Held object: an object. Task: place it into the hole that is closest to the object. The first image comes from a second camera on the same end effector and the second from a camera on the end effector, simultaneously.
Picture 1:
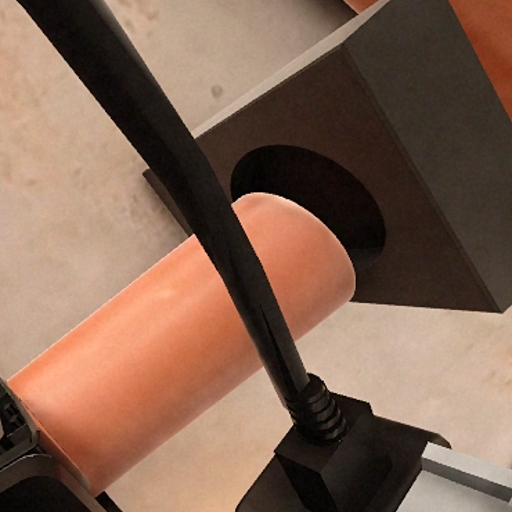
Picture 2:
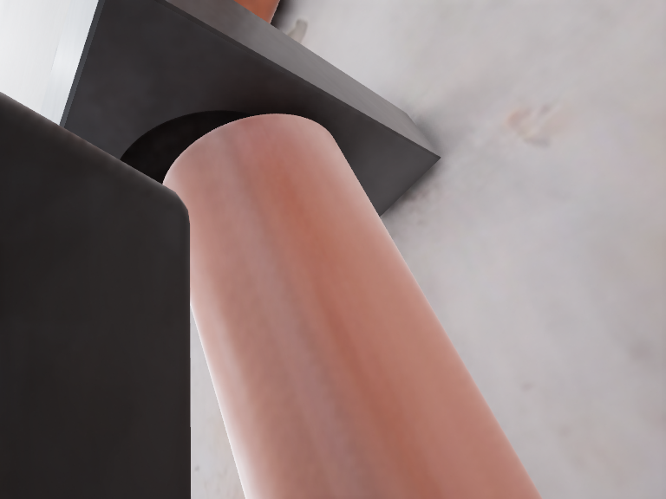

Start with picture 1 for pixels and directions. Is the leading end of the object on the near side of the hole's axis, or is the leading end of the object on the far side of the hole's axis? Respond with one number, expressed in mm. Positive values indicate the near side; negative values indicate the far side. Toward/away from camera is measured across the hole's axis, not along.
-10.6
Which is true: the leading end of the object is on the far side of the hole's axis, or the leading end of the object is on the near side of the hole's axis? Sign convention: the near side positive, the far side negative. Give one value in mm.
-10.6
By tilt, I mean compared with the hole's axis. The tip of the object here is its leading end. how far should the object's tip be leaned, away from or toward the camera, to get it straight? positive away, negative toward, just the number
+3°
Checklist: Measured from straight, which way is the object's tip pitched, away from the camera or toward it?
The tip is pitched 3° toward the camera.
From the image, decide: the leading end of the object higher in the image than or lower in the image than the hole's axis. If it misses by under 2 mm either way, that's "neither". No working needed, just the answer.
Lower
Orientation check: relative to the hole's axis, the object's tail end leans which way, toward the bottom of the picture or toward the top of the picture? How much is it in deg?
4° up
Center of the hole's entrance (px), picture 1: [296, 214]
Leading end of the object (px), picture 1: [286, 251]
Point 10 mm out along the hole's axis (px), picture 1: [277, 231]
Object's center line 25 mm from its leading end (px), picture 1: [237, 289]
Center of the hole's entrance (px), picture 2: [217, 190]
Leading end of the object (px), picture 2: [256, 185]
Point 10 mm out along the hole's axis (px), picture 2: [224, 212]
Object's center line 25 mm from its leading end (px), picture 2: [284, 249]
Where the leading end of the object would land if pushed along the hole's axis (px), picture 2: [250, 170]
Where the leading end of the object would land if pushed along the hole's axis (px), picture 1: [299, 239]
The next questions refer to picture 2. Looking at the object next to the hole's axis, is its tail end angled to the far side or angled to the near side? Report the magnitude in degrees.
5° to the far side
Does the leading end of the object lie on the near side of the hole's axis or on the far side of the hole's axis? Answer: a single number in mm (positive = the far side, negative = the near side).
-4.2
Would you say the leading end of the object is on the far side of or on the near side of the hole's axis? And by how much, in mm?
4.2 mm to the near side
